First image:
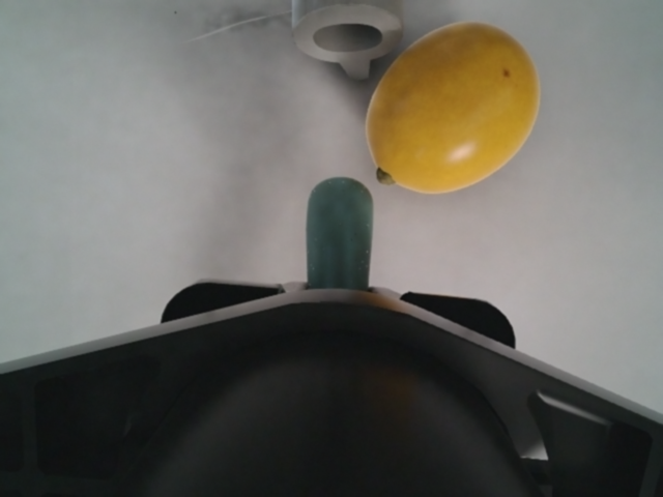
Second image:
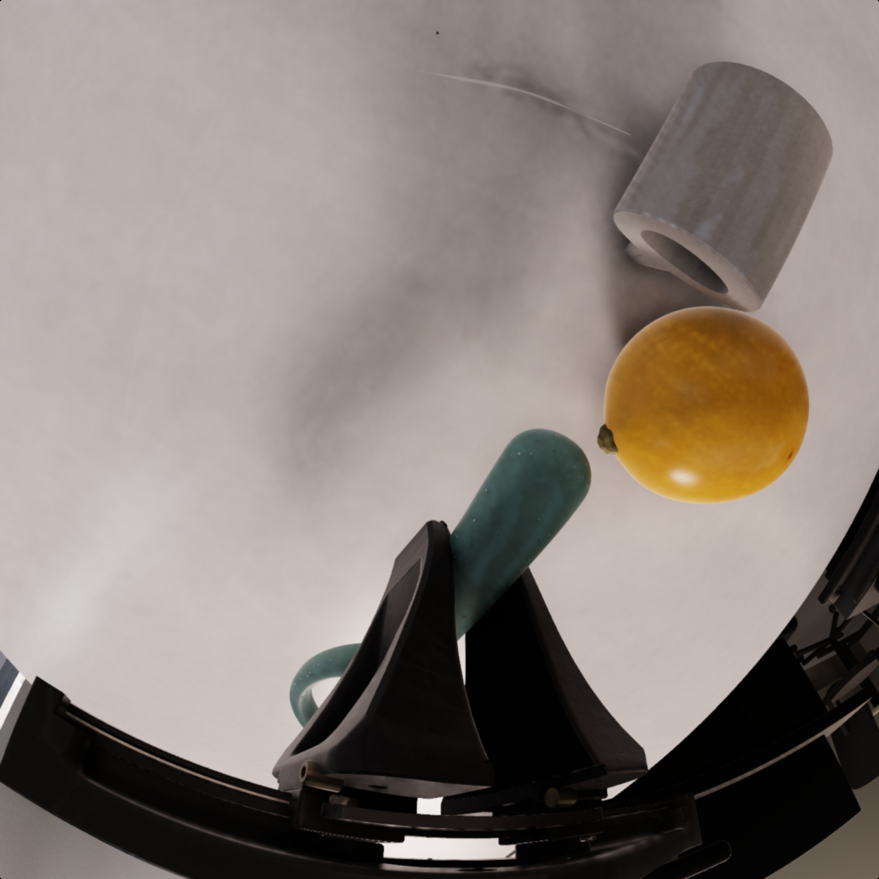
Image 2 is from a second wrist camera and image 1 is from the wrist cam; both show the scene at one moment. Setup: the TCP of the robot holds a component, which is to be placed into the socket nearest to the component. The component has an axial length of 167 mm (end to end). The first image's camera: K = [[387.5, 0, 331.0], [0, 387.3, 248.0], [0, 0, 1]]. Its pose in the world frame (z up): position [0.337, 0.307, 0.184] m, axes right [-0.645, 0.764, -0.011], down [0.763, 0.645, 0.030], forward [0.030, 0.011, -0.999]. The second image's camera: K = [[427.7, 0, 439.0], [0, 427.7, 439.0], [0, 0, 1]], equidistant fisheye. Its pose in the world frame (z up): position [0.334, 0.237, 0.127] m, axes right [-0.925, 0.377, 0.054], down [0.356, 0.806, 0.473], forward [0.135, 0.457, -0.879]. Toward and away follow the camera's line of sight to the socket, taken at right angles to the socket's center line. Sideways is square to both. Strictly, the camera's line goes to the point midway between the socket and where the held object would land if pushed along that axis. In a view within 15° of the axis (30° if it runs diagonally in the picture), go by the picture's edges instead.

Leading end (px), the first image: [342, 177]
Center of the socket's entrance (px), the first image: [347, 38]
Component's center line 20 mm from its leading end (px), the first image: [339, 231]
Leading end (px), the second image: [570, 439]
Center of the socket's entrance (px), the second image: [685, 262]
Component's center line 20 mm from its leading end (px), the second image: [523, 502]
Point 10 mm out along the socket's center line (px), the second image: [665, 296]
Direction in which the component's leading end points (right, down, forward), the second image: [0.51, -0.79, -0.33]
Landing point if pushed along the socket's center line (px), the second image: [685, 258]
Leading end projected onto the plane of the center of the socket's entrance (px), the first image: [342, 35]

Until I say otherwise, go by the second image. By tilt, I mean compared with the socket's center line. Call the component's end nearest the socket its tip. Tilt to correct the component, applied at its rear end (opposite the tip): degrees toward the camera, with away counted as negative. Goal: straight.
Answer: -5°

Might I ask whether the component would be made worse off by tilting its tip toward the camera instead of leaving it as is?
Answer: No

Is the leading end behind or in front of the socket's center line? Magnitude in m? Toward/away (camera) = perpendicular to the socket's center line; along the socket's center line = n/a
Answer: In front, 0.0031 m

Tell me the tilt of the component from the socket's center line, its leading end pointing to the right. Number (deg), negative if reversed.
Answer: +1

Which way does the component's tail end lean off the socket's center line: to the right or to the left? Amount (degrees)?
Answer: Left, 1 degree

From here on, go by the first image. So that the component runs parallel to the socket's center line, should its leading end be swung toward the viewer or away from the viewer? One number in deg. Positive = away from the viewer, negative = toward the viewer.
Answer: -4

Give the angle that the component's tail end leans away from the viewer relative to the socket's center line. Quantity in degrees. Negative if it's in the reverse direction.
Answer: -4
